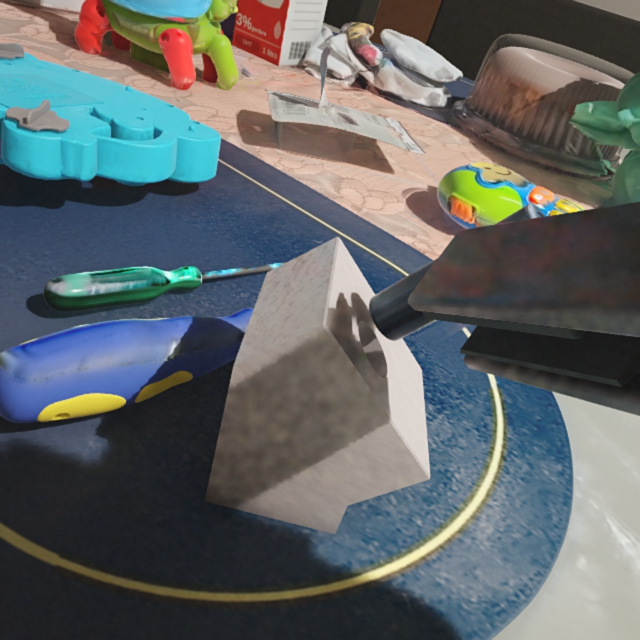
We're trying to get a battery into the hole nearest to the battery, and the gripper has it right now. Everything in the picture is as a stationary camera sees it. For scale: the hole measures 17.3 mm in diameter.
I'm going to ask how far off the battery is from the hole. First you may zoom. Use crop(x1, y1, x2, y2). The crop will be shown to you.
crop(280, 230, 470, 420)
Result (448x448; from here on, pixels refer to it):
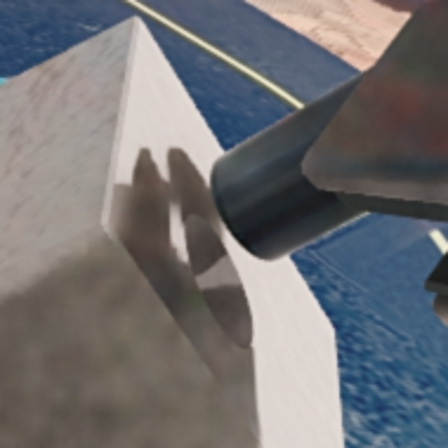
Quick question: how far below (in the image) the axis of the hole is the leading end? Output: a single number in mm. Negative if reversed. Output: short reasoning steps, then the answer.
Leading end at (245, 210), hole at (219, 280)
Gap along the axis ≈ 6.4 mm
Pushed straight in, it lands at (197, 230)
Its miss has a component of 54.4 px up in the image
Scale that way ≈ 8.37 px/mm
Offset = 54.4 / 8.37 = 6.5 mm
Answer: -6.5
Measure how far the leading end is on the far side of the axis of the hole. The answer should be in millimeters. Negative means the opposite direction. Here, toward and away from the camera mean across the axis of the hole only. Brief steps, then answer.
Leading end at (245, 210), hole at (219, 280)
Gap along the axis ≈ 6.4 mm
Pushed straight in, it lands at (197, 230)
Its miss has a component of 0.6 px toward the camera
Scale that way ≈ 2.44 px/mm
Offset = 0.6 / 2.44 = 0.2 mm
Answer: -0.2
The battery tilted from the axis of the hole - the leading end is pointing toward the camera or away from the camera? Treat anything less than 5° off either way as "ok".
away
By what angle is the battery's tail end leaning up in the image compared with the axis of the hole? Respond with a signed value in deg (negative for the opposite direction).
5
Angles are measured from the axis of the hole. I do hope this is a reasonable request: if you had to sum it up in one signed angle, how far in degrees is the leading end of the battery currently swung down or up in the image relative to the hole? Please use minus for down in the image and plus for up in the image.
-5°
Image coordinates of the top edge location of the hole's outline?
(190, 214)
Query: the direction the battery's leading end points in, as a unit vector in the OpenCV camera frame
[-0.71, 0.43, 0.56]
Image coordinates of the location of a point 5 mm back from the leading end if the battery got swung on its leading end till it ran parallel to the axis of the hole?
(283, 193)
